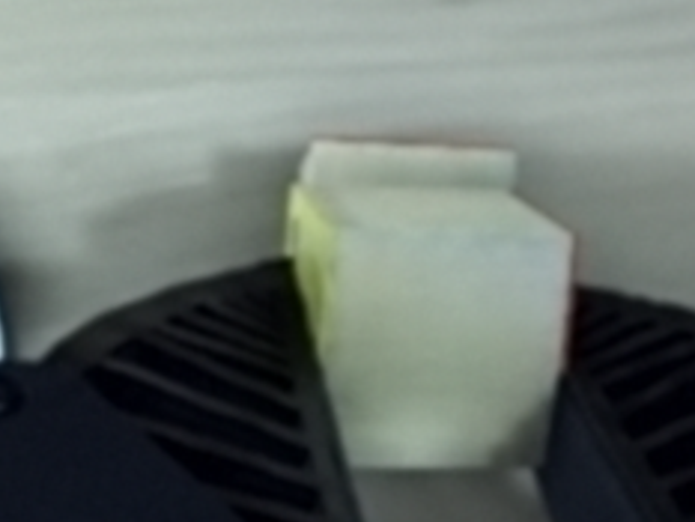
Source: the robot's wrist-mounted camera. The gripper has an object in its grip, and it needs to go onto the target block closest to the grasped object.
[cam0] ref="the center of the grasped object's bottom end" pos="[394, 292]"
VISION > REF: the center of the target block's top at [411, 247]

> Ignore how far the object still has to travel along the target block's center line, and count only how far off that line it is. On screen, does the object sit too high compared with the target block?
No
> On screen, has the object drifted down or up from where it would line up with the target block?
Down
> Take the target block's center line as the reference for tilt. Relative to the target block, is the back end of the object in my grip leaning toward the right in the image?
Yes
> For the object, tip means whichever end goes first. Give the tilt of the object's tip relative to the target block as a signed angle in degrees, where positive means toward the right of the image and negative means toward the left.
-5°
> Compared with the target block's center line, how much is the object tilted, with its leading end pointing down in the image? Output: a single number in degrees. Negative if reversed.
-17
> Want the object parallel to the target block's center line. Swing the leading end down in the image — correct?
Yes
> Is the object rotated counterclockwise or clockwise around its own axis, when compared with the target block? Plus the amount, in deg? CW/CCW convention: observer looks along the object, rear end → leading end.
1° counterclockwise
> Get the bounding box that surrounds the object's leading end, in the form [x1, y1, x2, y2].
[277, 183, 510, 395]
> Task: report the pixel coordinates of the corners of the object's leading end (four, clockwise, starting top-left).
[291, 183], [510, 190], [491, 395], [277, 393]
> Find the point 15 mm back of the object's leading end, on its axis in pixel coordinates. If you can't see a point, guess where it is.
[419, 321]
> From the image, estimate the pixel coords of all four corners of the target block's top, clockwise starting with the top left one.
[311, 133], [517, 144], [509, 360], [301, 351]
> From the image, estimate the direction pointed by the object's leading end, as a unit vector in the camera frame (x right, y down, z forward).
[-0.03, -0.14, 0.99]
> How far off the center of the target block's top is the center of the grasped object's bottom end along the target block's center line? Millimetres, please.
Hard to tell from nearly end-on: roughly 0 to 10 mm. A look from the side would help.
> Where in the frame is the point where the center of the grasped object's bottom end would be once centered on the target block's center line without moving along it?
[417, 243]
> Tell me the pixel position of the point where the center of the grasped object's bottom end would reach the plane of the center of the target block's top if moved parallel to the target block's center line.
[389, 295]
